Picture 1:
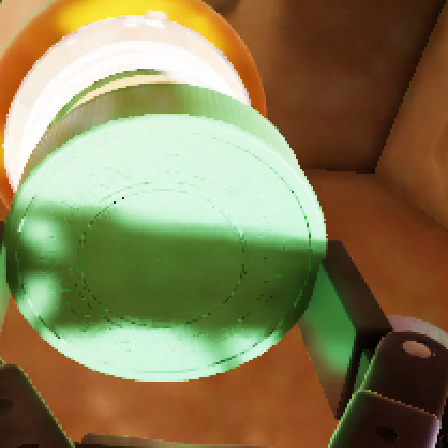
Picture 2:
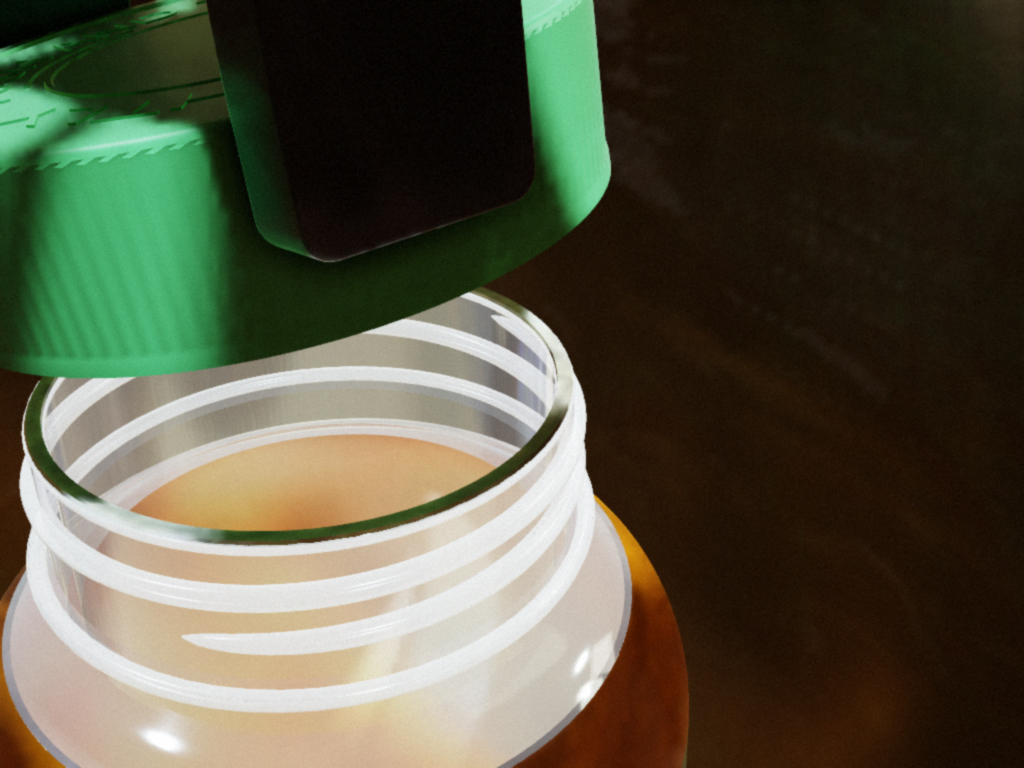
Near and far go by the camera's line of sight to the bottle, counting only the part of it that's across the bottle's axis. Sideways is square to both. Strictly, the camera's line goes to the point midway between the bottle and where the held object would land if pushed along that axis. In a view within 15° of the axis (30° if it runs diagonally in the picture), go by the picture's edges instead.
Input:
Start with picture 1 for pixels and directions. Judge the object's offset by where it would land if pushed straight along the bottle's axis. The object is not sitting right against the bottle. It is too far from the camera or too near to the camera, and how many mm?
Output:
Too far from the camera, by 1 mm.

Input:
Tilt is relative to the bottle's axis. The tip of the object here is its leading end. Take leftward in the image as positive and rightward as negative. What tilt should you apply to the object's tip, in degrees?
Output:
8.7°

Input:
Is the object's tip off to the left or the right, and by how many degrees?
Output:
The right, 8.7°

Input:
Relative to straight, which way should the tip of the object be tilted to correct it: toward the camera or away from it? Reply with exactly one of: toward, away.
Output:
away

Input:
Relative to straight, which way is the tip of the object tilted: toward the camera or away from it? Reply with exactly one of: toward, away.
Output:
toward
